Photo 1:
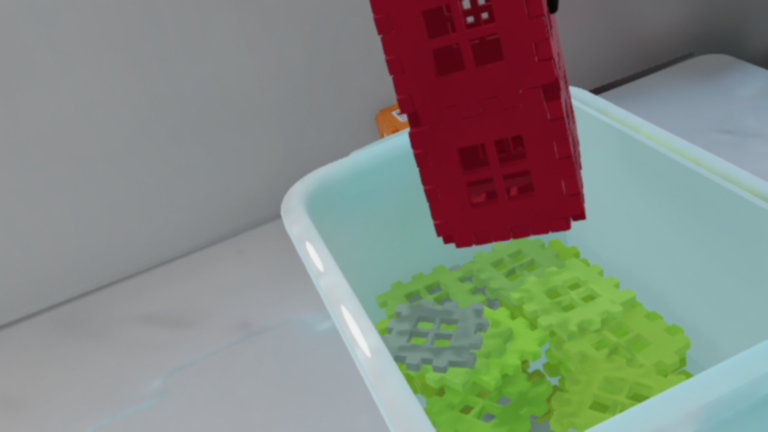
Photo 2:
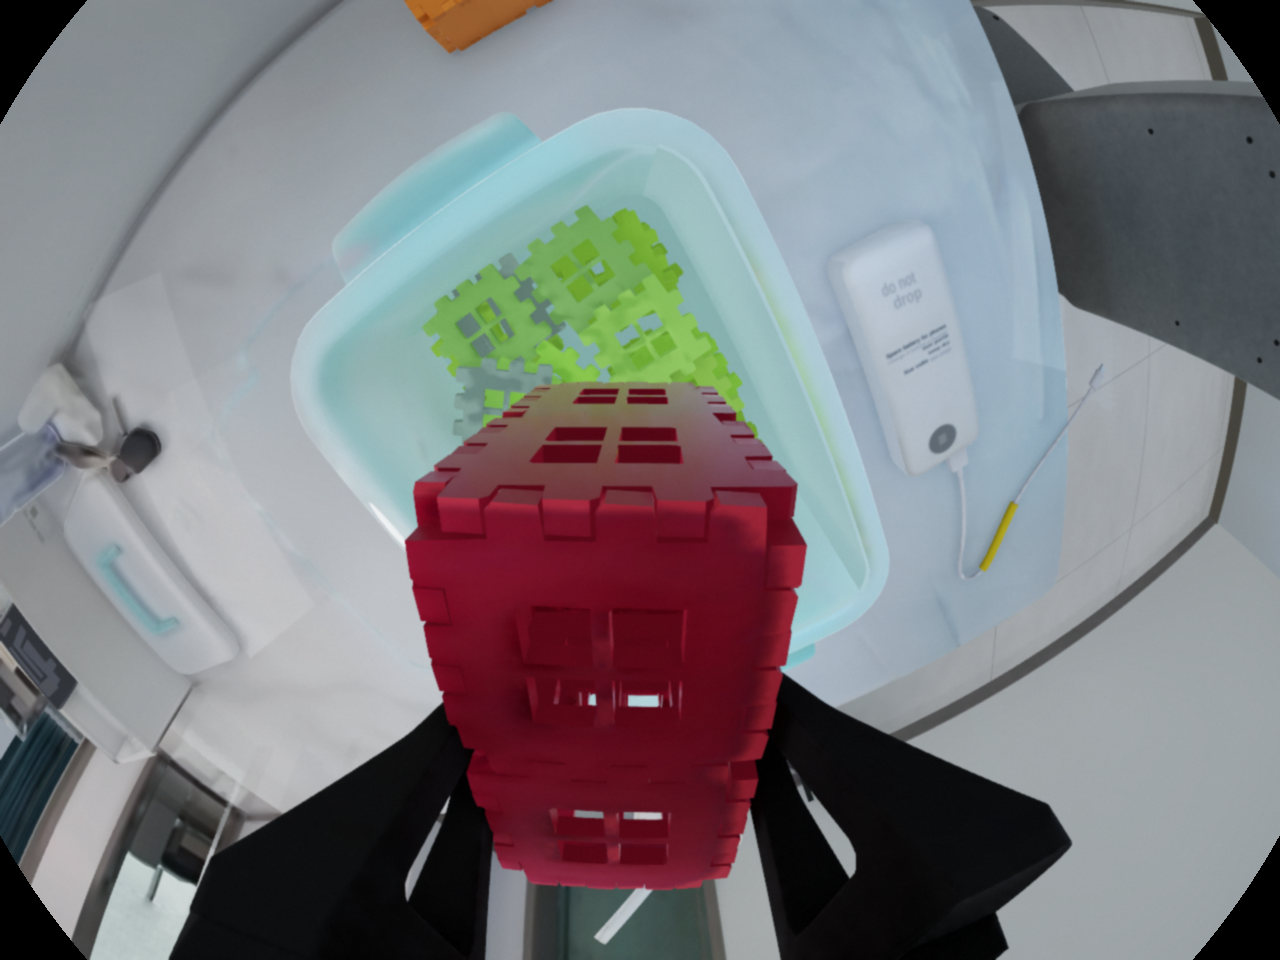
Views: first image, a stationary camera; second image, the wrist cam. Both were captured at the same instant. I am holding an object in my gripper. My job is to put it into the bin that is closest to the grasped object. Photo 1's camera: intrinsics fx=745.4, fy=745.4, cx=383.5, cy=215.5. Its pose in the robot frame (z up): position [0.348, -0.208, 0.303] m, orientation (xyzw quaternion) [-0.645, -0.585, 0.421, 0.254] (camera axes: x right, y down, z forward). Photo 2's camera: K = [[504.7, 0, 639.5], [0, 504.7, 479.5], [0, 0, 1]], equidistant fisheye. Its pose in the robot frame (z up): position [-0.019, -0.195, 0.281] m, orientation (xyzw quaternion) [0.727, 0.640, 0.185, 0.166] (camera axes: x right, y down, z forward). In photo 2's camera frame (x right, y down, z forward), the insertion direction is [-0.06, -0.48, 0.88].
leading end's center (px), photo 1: (517, 186)
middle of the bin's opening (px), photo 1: (520, 219)
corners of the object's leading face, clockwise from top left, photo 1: (468, 156), (578, 134), (587, 227), (441, 252)
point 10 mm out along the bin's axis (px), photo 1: (516, 199)
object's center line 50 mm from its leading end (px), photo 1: (490, 71)
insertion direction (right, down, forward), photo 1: [0.25, 0.82, 0.52]
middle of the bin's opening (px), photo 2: (620, 505)
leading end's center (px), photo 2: (626, 529)
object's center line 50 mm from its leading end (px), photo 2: (619, 612)
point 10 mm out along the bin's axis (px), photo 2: (621, 519)
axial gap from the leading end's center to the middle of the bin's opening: 16.5 mm
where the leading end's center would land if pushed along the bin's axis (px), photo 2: (624, 504)
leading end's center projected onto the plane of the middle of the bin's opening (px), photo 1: (523, 218)

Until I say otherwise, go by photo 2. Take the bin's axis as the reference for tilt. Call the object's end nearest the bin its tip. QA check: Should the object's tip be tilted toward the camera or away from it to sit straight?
The tip should be tilted 10° toward the camera.

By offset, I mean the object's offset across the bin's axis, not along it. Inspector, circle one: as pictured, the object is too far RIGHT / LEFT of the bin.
Right

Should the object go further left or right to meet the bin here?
left

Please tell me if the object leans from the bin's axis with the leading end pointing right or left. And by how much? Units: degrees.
right, 3 deg

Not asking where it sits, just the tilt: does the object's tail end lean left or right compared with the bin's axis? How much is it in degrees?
left, 3 deg
